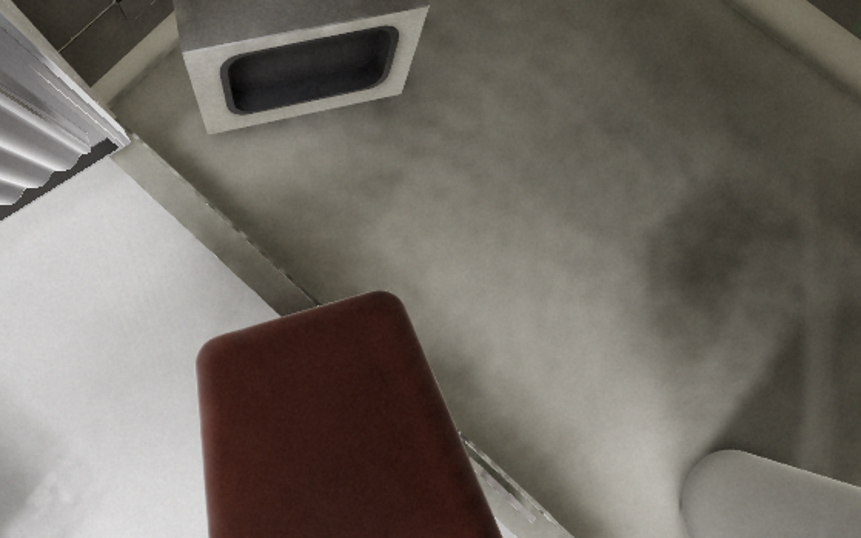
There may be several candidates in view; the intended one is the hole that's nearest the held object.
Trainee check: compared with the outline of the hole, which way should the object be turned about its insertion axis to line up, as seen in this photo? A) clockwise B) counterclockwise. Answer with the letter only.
A

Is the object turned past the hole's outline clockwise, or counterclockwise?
counterclockwise

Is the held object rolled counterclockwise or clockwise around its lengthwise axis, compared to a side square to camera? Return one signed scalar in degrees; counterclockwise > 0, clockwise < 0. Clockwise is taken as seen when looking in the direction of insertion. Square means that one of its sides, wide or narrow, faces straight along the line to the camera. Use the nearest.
3.2

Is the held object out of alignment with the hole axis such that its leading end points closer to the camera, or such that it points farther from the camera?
farther
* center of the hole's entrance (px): [310, 73]
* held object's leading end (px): [300, 329]
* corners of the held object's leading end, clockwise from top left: [199, 336], [385, 282], [388, 323], [225, 370]
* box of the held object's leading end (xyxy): [199, 282, 388, 370]
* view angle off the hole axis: 53.5°
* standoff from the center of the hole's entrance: 97.9 mm
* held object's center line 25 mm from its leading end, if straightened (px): [321, 413]
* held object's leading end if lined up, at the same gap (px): [386, 306]
